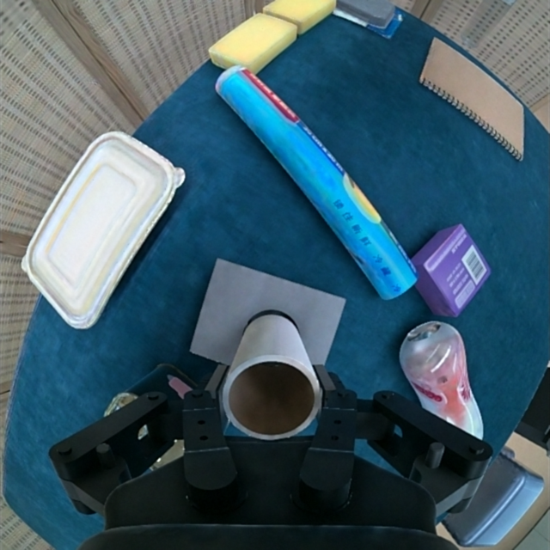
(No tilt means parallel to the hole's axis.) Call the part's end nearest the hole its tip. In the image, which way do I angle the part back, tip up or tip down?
Tip down
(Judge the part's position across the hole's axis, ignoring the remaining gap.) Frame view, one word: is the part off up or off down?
down
